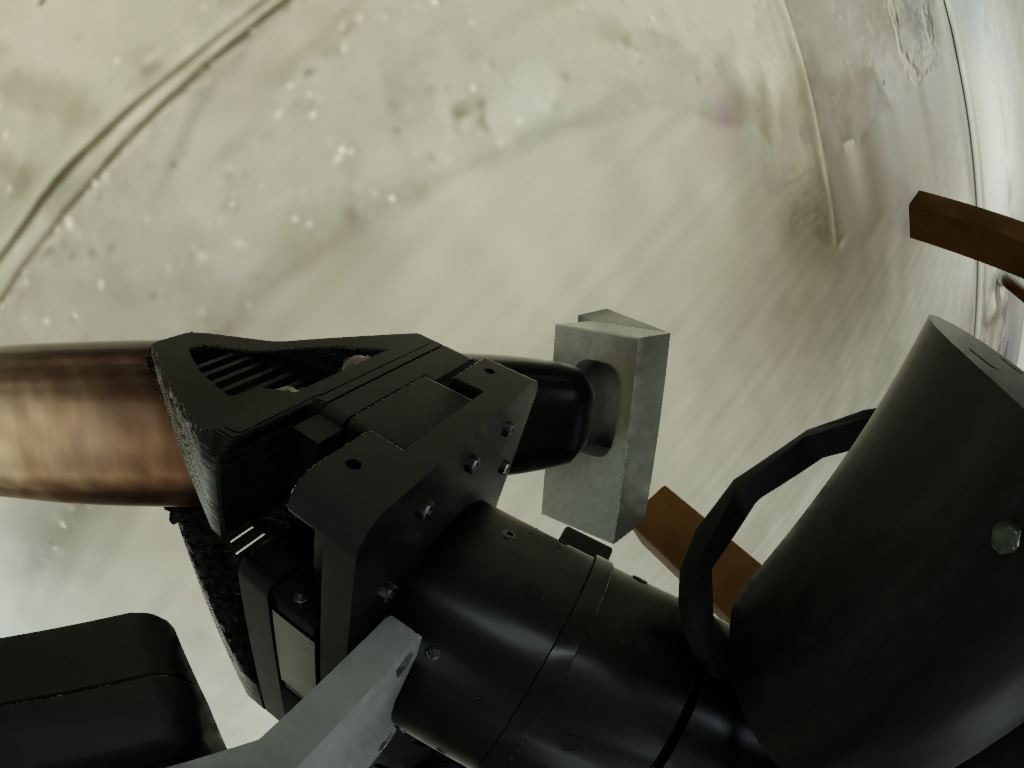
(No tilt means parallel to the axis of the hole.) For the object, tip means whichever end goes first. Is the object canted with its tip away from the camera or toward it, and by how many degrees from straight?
Tip toward the camera, 17°
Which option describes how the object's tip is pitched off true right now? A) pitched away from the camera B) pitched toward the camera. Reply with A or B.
B
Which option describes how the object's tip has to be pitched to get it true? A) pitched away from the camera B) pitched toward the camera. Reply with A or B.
A
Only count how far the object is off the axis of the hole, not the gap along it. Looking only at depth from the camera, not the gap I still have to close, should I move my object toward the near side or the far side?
Toward the far side.
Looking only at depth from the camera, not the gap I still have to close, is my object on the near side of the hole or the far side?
It's on the near side.
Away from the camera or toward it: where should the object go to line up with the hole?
Away from it
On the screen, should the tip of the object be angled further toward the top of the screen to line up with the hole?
Yes
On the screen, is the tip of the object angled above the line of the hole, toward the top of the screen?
No
